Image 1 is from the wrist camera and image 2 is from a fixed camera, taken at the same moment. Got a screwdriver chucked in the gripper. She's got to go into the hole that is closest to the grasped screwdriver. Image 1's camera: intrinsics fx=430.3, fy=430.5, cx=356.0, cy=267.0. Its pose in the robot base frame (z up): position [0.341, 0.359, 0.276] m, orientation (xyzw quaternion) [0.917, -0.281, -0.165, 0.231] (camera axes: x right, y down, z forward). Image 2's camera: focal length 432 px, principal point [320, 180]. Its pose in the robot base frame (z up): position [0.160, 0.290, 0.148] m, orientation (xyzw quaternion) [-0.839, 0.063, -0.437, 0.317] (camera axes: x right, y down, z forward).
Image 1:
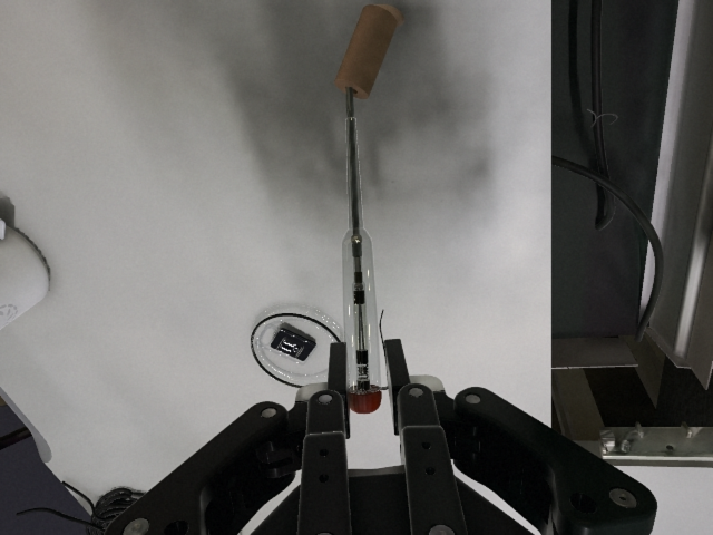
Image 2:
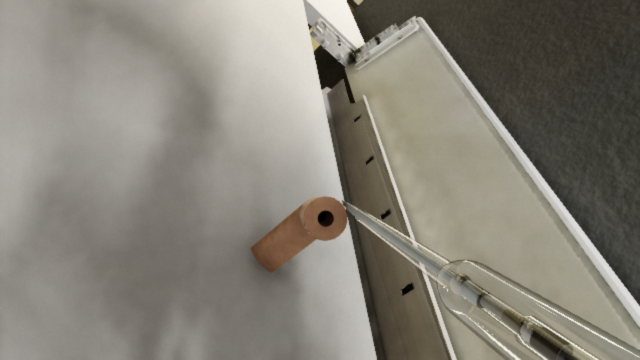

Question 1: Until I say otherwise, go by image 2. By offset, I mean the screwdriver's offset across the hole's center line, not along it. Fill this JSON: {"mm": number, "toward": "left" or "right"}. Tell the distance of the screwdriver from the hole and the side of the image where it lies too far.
{"mm": 6.4, "toward": "right"}

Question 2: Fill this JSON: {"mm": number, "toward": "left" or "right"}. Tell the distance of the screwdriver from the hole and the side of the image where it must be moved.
{"mm": 6.4, "toward": "left"}

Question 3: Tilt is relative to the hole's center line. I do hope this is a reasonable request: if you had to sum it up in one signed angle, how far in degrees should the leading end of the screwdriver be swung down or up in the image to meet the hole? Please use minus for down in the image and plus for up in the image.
-17°

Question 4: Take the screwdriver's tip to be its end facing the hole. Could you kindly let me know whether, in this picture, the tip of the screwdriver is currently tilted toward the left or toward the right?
The tip is tilted toward the left.

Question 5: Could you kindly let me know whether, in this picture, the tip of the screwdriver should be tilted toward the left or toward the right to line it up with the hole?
The tip should be tilted toward the right.

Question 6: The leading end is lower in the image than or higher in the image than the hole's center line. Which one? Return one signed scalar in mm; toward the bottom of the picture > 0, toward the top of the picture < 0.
-5.9
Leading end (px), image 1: [349, 87]
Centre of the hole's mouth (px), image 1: [351, 89]
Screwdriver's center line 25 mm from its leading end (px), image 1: [352, 145]
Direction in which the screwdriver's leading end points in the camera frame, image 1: [-0.05, -1.00, -0.02]
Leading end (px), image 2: [343, 203]
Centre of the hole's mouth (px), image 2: [325, 218]
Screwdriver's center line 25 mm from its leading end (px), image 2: [376, 226]
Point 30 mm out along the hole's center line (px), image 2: [335, 223]
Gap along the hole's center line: 2.0 mm
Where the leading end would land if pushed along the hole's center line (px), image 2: [342, 203]
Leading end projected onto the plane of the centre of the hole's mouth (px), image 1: [351, 82]
